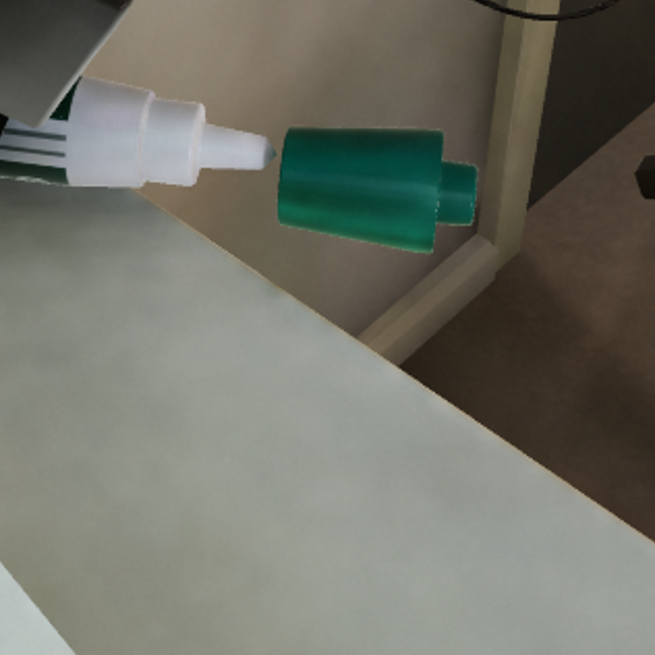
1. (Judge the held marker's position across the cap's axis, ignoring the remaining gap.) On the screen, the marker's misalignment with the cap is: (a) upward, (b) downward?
(a) upward
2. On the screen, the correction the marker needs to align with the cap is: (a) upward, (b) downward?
(b) downward
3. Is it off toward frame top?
Yes
